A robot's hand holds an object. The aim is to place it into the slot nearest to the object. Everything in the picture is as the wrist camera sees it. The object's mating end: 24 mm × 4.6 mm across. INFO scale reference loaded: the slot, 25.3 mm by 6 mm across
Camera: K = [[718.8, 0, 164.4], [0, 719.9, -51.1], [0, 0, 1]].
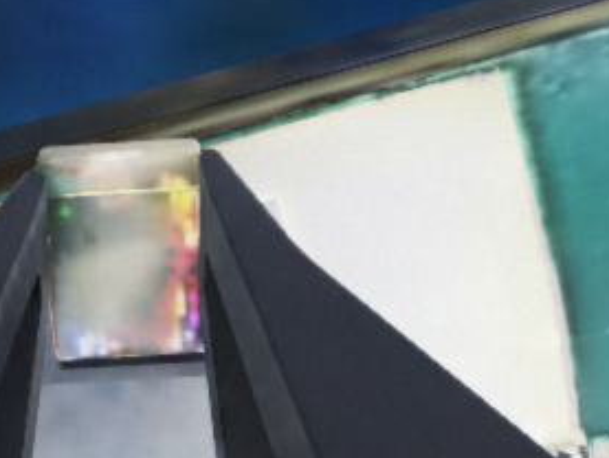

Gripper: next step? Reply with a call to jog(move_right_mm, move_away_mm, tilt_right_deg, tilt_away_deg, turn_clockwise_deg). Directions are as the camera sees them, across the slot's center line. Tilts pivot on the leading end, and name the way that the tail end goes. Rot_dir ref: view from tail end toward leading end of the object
jog(0.1, 1.8, 0, 1, 1)

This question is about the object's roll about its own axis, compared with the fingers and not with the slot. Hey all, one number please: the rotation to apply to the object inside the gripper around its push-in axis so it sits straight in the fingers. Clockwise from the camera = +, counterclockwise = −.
-2.2°
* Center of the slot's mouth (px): [134, 352]
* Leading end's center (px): [133, 348]
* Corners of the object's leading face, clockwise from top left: [58, 343], [208, 334], [210, 354], [54, 363]
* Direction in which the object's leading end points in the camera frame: [0.06, 0.99, 0.16]
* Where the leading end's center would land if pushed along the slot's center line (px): [134, 359]
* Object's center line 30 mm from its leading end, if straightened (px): [119, 166]
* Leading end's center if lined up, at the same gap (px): [133, 341]
